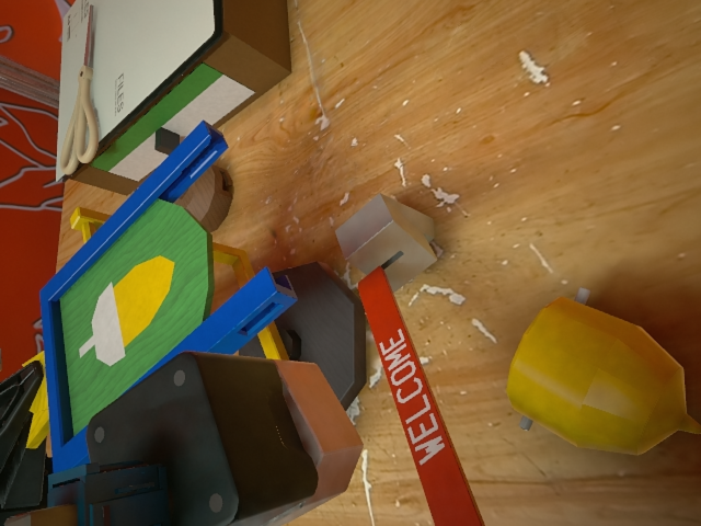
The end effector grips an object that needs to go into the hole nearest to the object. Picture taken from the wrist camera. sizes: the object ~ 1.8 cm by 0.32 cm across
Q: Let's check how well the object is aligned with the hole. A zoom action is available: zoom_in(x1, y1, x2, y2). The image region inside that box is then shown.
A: zoom_in(270, 200, 450, 380)
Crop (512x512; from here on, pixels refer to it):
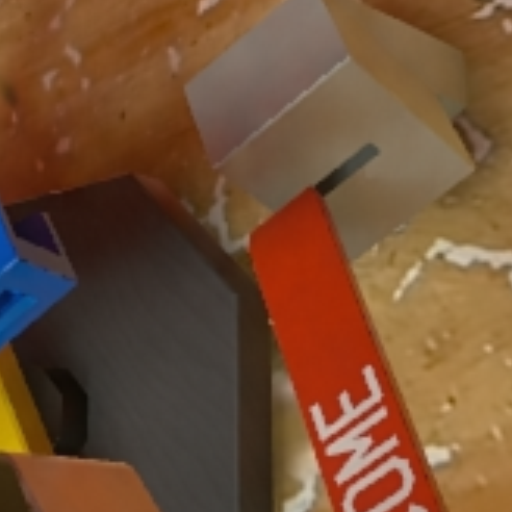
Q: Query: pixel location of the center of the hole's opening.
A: [338, 175]
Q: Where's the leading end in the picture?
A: [281, 210]
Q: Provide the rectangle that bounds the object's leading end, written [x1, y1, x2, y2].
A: [246, 182, 316, 238]
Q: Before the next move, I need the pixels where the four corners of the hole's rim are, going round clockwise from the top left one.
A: [296, 199], [369, 141], [381, 151], [308, 209]
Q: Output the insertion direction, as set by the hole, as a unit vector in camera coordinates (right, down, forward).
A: [-0.24, -0.65, 0.72]
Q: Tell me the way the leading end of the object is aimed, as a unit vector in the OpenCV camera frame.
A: [-0.22, -0.66, 0.72]
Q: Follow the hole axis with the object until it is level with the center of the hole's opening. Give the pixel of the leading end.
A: [277, 200]
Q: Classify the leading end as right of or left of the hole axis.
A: left
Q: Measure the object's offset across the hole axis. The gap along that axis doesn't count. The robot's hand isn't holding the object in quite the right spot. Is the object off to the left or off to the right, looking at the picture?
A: It's off to the left.
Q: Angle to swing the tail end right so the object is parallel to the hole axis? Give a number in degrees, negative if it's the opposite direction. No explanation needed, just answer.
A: 1.3
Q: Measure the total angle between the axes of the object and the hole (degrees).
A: 1.3°
